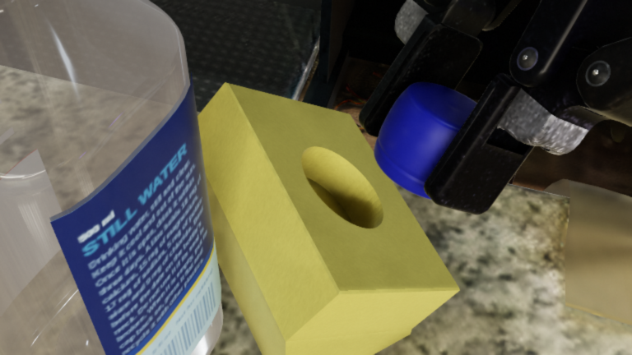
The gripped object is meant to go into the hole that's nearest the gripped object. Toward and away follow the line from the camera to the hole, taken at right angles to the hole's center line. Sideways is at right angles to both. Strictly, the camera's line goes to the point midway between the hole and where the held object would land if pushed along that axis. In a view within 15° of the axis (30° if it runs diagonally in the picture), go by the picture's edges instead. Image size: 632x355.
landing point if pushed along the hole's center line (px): x=360, y=226
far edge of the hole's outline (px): x=360, y=171

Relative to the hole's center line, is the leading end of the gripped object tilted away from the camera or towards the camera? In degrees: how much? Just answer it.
5° away

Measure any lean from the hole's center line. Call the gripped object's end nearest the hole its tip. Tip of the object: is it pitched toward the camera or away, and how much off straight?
Away, 5°
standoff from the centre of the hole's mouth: 26 mm
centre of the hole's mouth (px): x=343, y=186
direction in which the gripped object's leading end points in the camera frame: [-0.36, 0.79, 0.50]
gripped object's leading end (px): x=417, y=172
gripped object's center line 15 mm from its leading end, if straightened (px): x=453, y=138

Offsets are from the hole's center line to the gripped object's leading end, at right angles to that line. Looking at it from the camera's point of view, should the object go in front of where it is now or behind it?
behind

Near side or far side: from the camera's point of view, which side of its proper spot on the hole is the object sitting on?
Near side

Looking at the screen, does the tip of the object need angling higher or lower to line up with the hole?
Higher

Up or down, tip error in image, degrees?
Down 17°
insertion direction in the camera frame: [-0.62, 0.64, 0.46]
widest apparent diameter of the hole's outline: 106 px
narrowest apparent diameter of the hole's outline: 47 px
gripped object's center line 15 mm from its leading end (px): x=440, y=130
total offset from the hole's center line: 17 mm
